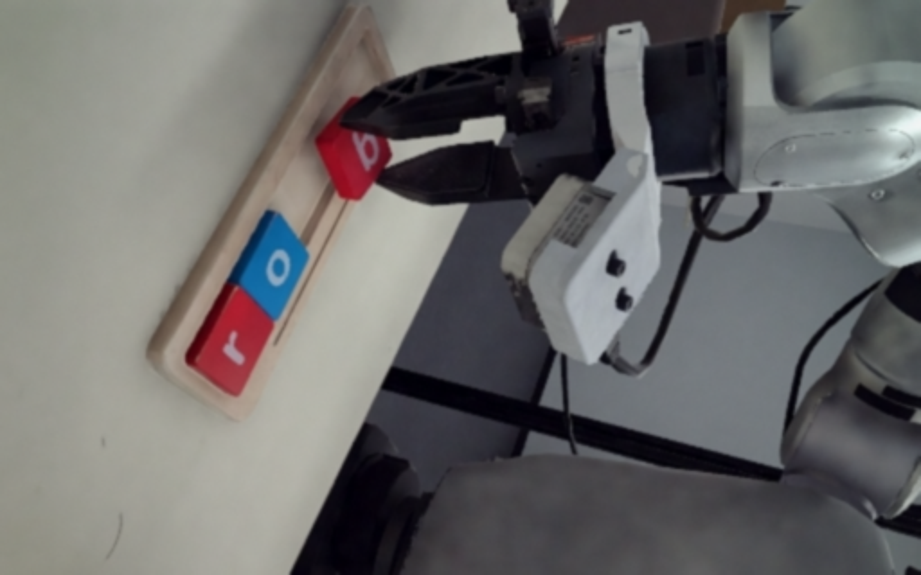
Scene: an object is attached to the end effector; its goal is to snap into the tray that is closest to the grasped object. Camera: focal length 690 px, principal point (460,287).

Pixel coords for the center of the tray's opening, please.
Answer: (336,137)
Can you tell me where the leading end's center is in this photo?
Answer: (346,148)
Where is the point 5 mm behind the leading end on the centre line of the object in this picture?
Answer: (356,149)
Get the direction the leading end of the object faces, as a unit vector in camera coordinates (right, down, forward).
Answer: [-0.88, -0.17, 0.44]
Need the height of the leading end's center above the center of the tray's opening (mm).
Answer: 4.4
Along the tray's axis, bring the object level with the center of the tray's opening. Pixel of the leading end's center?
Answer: (337,146)
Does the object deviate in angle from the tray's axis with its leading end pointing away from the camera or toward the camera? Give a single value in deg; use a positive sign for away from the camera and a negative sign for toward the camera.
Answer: 6
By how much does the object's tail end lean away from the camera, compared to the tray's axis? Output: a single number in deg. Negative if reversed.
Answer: -6
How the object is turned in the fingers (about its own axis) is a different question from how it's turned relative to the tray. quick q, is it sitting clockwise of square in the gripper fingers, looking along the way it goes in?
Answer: yes
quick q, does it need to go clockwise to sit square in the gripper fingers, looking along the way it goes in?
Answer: no
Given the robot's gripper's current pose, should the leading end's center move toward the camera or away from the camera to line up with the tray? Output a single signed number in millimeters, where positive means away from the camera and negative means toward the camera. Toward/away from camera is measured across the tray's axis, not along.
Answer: -2.1
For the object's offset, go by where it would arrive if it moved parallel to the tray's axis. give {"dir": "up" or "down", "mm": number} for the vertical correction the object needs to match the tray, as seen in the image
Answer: {"dir": "up", "mm": 3.7}
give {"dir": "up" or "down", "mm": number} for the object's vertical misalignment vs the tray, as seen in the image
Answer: {"dir": "down", "mm": 3.7}
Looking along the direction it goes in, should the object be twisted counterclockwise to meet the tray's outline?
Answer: Yes.
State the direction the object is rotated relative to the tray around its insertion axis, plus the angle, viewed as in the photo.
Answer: clockwise, 11°
